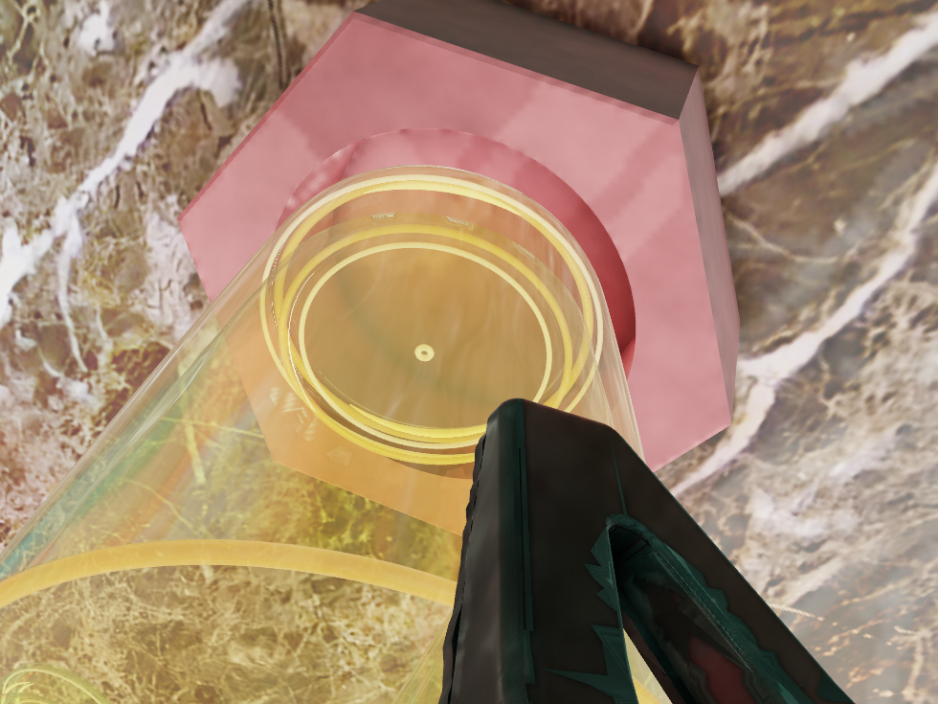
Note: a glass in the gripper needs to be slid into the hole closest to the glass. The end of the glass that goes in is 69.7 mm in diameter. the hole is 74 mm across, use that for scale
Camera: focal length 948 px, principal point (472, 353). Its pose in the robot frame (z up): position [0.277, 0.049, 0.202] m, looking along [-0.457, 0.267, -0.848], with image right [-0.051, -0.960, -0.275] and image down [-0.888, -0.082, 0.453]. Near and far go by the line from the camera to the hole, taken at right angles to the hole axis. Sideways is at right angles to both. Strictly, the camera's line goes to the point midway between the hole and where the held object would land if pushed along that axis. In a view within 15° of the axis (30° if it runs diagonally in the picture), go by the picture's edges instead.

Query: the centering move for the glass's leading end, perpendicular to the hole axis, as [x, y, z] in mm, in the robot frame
[-5.9, 2.3, 0.0]
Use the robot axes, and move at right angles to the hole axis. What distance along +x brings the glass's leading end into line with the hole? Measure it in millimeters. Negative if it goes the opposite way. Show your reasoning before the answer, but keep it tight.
Move right ≈ 1.6 mm, along [-0.58, -0.81, 0.00]
Move to the far side ≈ 6.2 mm, along [-0.81, 0.58, 0.00]
x: 1.6 × -0.58 + 6.2 × -0.81 = -6.0 mm
=> -6.0
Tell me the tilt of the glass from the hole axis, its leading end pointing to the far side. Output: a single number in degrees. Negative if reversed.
-2
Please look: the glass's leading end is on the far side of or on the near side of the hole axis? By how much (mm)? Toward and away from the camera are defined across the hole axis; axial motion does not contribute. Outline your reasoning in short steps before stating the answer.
Leading end at (432, 318), hole at (442, 319)
Gap along the axis ≈ 12.2 mm
Pushed straight in, it lands at (452, 291)
Its miss has a component of 27.9 px to the near side
Scale that way ≈ 4.51 px/mm
Offset = 27.9 / 4.51 = 6.2 mm
=> Near side, 6.2 mm
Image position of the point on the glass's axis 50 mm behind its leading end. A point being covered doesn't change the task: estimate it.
(382, 527)
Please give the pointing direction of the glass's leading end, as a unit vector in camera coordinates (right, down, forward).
[0.10, -0.60, 0.80]
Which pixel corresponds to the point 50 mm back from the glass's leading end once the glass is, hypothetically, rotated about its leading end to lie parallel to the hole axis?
(316, 476)
